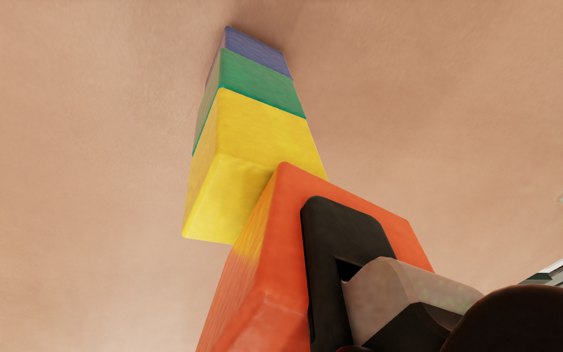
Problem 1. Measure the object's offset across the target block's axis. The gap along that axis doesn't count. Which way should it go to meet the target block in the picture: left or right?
Left
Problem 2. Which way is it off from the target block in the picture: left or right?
Right
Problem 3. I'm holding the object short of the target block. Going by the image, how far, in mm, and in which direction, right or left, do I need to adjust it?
21.4 mm, left
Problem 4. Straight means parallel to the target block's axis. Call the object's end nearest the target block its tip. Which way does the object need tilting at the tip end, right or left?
Left
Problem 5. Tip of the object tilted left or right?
Right
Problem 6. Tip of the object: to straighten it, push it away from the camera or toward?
Toward
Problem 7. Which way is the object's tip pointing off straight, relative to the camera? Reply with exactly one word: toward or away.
away
